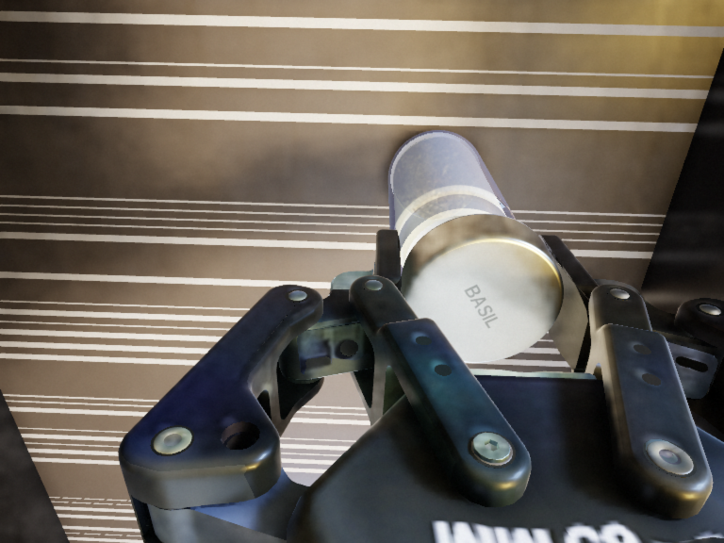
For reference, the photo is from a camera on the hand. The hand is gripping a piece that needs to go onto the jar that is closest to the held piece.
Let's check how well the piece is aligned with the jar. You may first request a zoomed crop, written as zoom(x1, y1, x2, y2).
zoom(360, 130, 590, 360)
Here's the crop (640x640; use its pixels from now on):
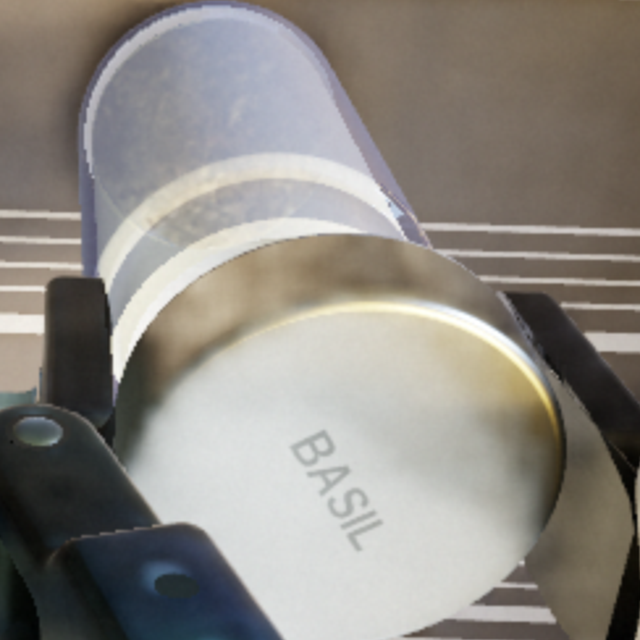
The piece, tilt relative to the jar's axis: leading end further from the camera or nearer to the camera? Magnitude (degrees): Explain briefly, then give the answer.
If it were straight, the piece would be seen about 32° from end-on
It's seen about 36° from end-on
Its rear end leans 36 - 32 = 4° further from the camera, so its leading end points nearer to the camera
Answer: Nearer, 4 degrees
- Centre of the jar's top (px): (263, 330)
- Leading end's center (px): (318, 414)
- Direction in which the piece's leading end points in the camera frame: [0.02, -0.55, 0.83]
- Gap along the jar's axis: 21.3 mm
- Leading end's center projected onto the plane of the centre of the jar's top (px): (290, 325)
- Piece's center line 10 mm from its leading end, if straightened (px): (334, 463)
